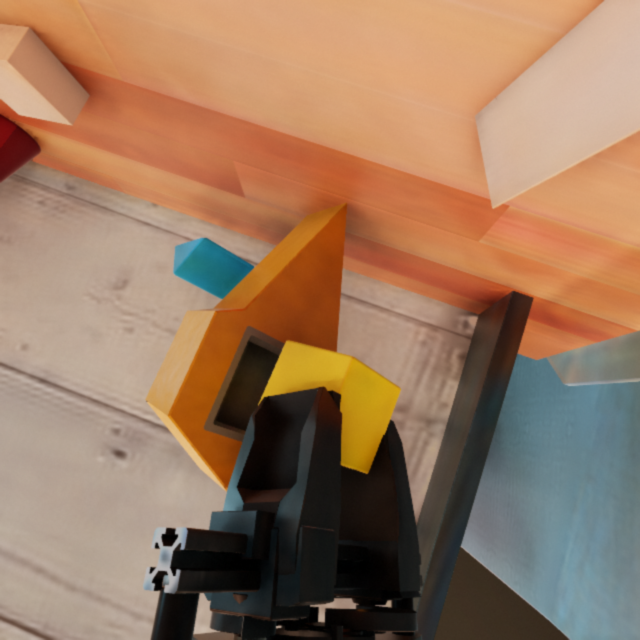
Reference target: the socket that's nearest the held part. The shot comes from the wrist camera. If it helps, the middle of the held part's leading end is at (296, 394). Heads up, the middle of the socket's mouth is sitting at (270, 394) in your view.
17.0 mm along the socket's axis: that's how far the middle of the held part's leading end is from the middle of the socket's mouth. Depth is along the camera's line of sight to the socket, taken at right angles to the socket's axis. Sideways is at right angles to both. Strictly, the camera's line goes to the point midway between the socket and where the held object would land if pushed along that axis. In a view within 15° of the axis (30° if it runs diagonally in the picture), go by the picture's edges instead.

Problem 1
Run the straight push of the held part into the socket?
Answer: No. Tilt the held part's rear end 2° up in the image and 12° towards the camera, pivoting on its leading end. Shift the held part 3 mm down in the image. Then slide it straight in.
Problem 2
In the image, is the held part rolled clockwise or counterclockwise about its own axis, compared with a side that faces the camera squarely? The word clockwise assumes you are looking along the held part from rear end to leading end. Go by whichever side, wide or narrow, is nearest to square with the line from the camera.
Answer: clockwise
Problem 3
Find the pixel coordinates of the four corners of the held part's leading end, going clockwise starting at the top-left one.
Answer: (285, 338), (336, 369), (306, 444), (248, 423)
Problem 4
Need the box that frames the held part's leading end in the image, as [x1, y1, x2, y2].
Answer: [248, 338, 336, 444]
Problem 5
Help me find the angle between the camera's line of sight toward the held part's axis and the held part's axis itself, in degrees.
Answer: 46°
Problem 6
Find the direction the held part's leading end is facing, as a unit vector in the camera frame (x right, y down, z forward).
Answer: [-0.71, -0.13, 0.69]
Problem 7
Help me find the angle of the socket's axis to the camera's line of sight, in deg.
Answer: 31°
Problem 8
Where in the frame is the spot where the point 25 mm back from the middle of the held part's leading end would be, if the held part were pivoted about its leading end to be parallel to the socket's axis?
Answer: (342, 407)
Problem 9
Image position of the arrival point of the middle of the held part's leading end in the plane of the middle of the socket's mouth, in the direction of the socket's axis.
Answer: (272, 386)
